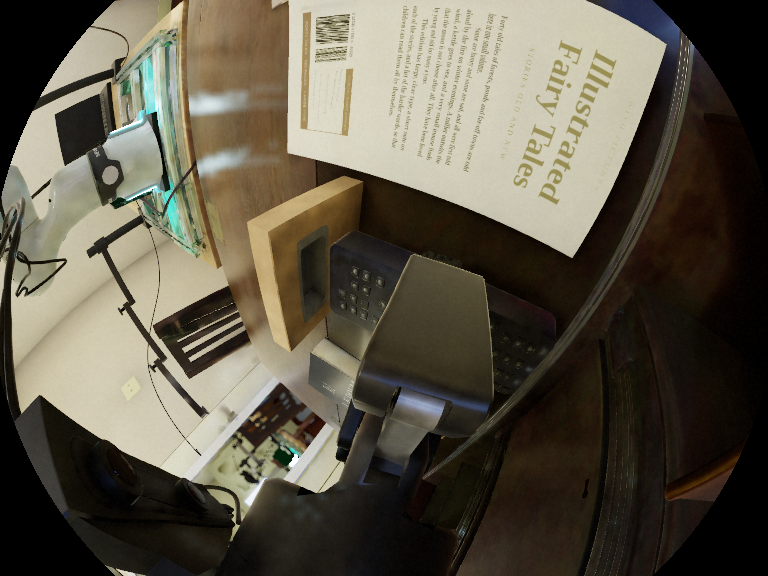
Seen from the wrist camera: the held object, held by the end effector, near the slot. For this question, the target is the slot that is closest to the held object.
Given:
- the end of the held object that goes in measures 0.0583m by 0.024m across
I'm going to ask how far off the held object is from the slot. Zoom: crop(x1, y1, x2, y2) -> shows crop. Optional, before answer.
crop(200, 70, 610, 480)
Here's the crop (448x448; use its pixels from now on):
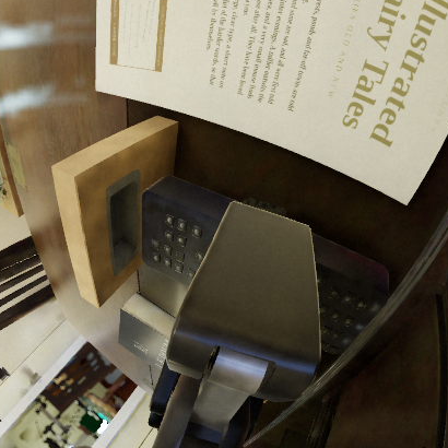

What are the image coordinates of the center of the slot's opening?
[125, 226]

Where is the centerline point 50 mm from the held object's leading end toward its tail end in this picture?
[226, 254]

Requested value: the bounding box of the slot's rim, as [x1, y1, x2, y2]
[108, 178, 137, 269]

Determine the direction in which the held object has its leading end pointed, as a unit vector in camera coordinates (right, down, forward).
[-0.88, -0.40, 0.27]

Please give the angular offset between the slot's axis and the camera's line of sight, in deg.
60°

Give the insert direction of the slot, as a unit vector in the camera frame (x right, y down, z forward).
[-0.87, -0.41, 0.27]

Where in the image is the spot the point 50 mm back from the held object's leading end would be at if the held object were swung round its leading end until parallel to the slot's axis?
[225, 256]

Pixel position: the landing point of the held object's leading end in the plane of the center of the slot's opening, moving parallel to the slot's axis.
[131, 210]

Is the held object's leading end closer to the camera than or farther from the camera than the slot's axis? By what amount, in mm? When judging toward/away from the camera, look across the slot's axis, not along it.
Closer, 2.4 mm

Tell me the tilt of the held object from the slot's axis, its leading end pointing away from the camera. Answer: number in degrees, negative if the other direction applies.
0
